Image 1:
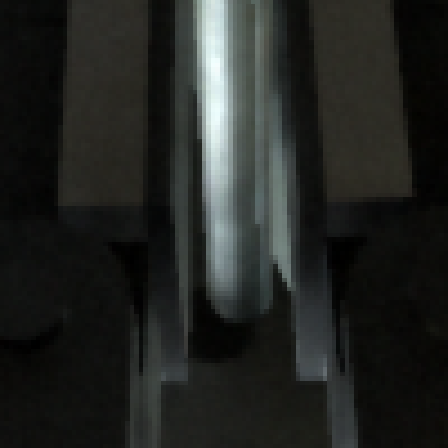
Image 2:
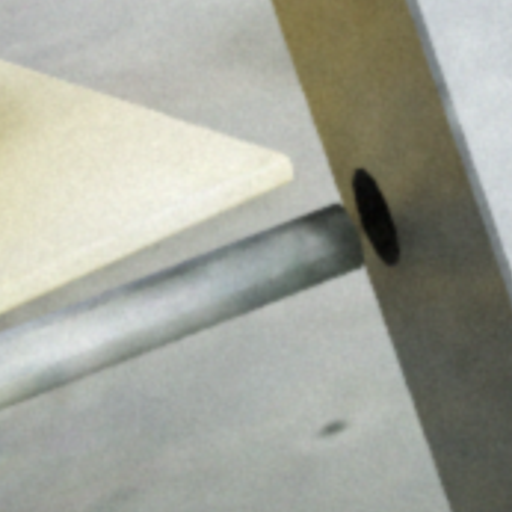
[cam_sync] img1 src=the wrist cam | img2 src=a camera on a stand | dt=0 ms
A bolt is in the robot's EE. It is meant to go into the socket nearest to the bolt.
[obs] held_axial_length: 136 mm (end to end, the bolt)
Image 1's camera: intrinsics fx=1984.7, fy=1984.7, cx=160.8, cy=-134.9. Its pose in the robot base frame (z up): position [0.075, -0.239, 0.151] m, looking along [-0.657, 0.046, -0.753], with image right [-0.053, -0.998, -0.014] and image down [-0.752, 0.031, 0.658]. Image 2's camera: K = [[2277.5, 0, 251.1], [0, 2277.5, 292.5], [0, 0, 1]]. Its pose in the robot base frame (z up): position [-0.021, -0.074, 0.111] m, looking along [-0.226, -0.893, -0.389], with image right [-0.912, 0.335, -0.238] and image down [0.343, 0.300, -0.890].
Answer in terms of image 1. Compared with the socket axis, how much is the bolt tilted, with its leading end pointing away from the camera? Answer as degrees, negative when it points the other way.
-1
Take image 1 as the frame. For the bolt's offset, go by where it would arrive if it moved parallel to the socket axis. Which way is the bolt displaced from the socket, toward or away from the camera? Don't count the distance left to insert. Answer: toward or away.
away
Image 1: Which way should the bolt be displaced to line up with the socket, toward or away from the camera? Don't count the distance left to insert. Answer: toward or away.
toward
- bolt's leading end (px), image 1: [240, 295]
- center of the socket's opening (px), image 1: [213, 323]
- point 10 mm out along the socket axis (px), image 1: [209, 253]
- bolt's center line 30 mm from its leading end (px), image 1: [232, 61]
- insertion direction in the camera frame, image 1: [0.05, 0.75, 0.66]
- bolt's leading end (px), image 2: [348, 235]
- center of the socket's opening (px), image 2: [375, 217]
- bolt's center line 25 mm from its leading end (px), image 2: [61, 347]
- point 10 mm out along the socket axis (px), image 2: [261, 260]
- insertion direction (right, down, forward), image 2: [0.91, -0.34, 0.23]
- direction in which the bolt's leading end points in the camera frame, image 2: [0.91, -0.36, 0.21]
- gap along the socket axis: 1.7 mm
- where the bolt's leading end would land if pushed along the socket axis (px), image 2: [368, 227]
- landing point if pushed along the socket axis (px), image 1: [241, 307]
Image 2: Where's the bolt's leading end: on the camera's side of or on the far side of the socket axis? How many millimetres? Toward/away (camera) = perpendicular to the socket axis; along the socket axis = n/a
far side, 3.0 mm
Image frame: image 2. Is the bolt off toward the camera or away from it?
away
